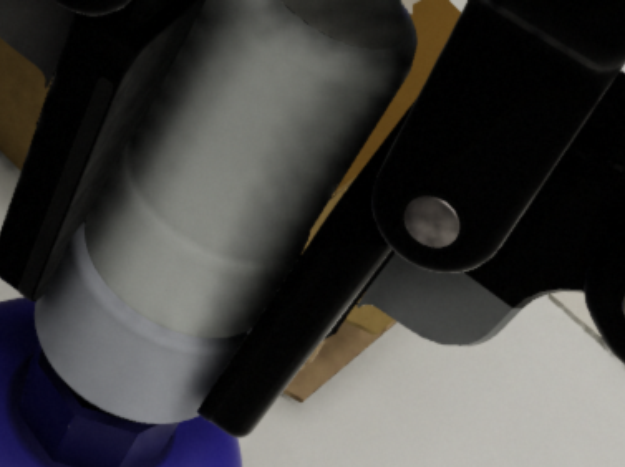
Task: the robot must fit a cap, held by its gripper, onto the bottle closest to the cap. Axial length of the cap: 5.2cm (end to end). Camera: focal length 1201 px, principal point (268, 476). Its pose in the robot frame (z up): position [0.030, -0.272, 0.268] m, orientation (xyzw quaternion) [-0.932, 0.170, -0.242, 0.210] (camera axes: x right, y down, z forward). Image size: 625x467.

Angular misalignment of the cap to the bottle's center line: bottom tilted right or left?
left
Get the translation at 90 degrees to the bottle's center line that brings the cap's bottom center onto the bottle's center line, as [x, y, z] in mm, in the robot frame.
[-2.4, -1.8, 0.0]
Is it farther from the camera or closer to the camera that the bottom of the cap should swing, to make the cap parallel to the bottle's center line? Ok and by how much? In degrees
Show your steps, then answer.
Bottom at (134, 340)
30 mm back along its center line: (236, 161)
If it were straight, that would be at (220, 172)
The difference has a component of 18.4 px farther from the camera
At about 6.68 px/mm, that's 18.4 / 6.68 = 2.8 mm
Its rear end leans asin(2.8 / 30) = 5° that way, so its bottom points closer to the camera
Answer: 5 deg farther
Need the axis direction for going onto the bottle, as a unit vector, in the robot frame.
[0.00, 0.00, -1.00]
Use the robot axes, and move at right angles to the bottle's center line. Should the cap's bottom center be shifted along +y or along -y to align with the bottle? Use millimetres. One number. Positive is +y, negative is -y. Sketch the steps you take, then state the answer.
Move right ≈ -0.4 mm, along [0.71, -0.71, 0.00]
Move farther from the camera ≈ -2.9 mm, along [0.71, 0.71, 0.00]
y: -0.4 × -0.71 + -2.9 × 0.71 = -1.8 mm
Answer: -1.8
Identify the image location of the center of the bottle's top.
(119, 361)
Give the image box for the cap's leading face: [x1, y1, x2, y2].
[33, 260, 229, 426]
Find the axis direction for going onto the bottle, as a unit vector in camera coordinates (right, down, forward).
[-0.38, 0.47, 0.80]
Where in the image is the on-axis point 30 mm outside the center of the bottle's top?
(203, 196)
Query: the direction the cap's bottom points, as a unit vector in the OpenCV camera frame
[-0.43, 0.53, 0.73]
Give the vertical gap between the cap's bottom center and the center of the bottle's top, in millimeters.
1.2
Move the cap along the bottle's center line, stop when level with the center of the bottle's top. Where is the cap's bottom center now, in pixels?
(131, 346)
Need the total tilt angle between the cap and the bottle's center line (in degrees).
6
